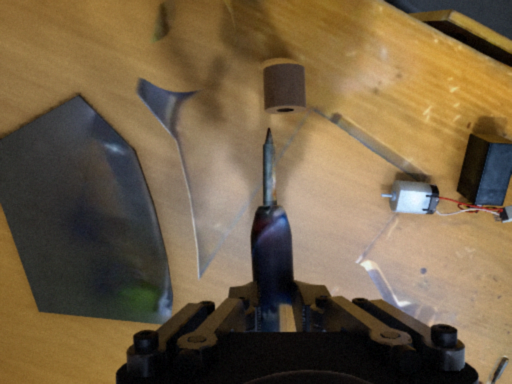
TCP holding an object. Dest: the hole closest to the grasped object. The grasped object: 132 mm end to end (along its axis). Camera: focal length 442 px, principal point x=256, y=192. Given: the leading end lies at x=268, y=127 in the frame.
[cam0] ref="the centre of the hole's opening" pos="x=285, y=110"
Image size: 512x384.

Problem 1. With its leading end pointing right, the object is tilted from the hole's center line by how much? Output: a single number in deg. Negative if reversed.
0
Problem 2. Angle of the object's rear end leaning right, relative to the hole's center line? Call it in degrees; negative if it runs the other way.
0
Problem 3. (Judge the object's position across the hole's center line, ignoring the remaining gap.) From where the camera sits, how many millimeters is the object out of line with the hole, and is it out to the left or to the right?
9 mm, to the left
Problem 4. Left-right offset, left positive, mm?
9 mm
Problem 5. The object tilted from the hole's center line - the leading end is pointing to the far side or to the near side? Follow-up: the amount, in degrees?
0°
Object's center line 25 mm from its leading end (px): x=270, y=175
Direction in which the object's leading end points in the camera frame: [-0.04, -1.00, 0.03]
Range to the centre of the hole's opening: 23.2 cm
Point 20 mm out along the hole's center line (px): x=286, y=148
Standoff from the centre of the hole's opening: 9 mm
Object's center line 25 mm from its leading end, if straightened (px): x=270, y=175
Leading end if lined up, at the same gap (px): x=285, y=126
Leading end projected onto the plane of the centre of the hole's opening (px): x=268, y=111
